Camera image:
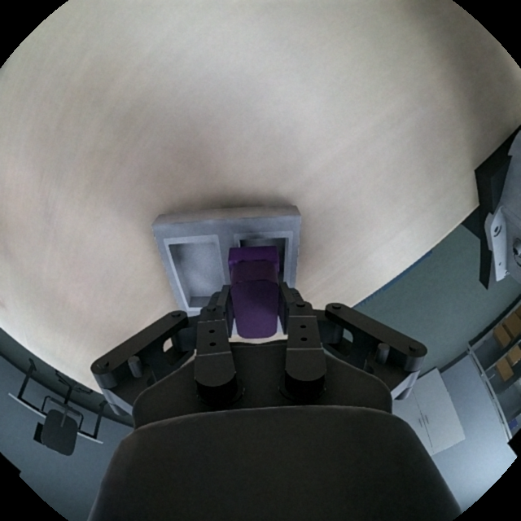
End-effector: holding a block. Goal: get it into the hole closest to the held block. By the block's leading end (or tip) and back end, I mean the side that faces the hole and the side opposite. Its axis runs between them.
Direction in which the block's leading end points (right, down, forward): [-0.06, -0.61, 0.79]
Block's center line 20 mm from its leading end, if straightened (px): (255, 300)
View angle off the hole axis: 40°
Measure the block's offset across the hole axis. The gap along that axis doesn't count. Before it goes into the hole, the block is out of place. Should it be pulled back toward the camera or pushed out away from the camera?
Pulled back
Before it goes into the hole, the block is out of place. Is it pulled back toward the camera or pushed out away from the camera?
Pushed out
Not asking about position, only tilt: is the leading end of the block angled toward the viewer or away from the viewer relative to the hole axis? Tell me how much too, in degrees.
1° toward
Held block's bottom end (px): (254, 280)
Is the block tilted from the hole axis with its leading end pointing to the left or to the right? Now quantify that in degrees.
0°
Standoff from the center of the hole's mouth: 1.9 mm
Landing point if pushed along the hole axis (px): (254, 279)
